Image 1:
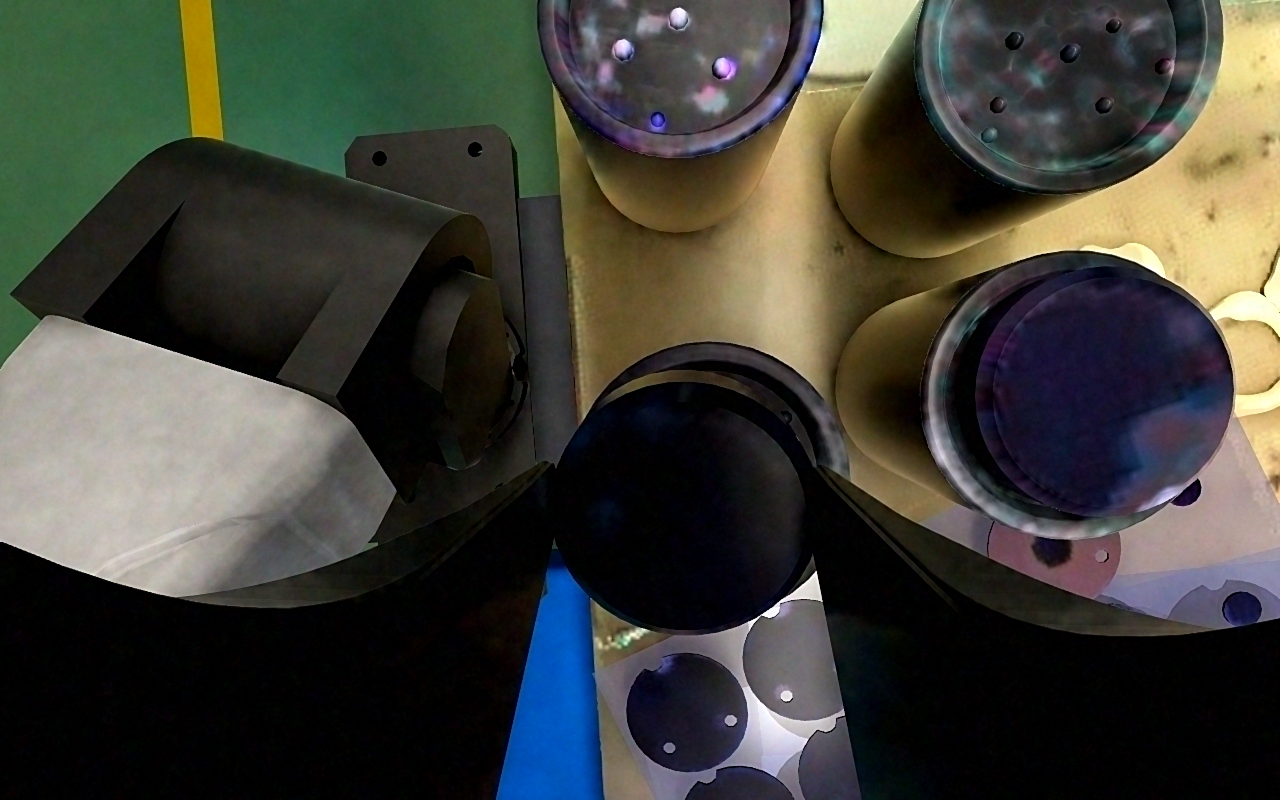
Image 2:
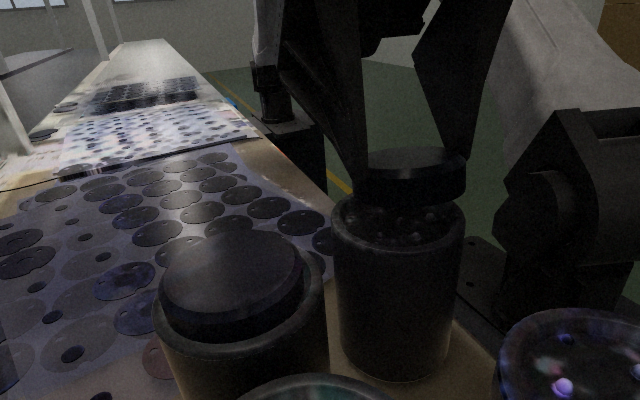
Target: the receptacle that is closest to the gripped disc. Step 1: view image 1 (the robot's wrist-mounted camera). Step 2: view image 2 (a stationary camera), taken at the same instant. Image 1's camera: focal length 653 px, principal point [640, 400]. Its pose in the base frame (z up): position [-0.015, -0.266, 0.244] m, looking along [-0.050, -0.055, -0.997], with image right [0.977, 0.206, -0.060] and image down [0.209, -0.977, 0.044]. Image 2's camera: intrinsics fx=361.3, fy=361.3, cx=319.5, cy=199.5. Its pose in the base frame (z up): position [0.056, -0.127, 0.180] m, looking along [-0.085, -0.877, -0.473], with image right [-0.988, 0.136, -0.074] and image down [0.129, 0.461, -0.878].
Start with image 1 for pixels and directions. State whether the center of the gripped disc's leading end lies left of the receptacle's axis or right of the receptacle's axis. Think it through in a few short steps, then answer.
Leading end at [683, 491], receptacle at [708, 482]
Gap along the axis ≈ 13.1 mm
Pushed straight in, it lands at [683, 481]
Its miss has a component of 25.4 px left
Scale that way ≈ 3.9 px/mm
Offset = 25.4 / 3.9 = 6.5 mm
Answer: left

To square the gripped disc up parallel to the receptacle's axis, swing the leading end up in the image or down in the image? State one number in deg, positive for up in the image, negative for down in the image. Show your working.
Leading end at [683, 491]
10 mm back along its center line: [683, 506]
If it were straight, that would be at [684, 499]
The difference has a component of 7.8 px down in the image
At about 4.46 px/mm, that's 7.8 / 4.46 = 1.7 mm
Its rear end leans asin(1.7 / 10) = 10° that way, so its leading end points up in the image
Answer: -10

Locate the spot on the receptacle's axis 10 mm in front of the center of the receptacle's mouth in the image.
[710, 489]

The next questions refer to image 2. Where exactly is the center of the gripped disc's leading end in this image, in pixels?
[407, 188]

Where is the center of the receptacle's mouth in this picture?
[395, 212]

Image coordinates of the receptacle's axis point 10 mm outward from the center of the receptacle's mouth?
[396, 196]

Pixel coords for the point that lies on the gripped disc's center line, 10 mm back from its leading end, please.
[406, 170]

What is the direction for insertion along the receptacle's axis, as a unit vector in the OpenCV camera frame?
[0.07, 0.88, 0.47]

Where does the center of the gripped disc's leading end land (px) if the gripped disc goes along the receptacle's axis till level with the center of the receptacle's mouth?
[406, 210]

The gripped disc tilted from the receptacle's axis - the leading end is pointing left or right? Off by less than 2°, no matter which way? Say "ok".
right

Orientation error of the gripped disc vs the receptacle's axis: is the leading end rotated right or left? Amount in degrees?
5° right

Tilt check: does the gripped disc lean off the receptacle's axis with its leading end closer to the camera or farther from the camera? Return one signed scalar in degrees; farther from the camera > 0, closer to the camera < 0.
-9

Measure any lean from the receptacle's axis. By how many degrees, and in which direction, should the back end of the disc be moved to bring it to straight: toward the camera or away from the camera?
9°, toward the camera
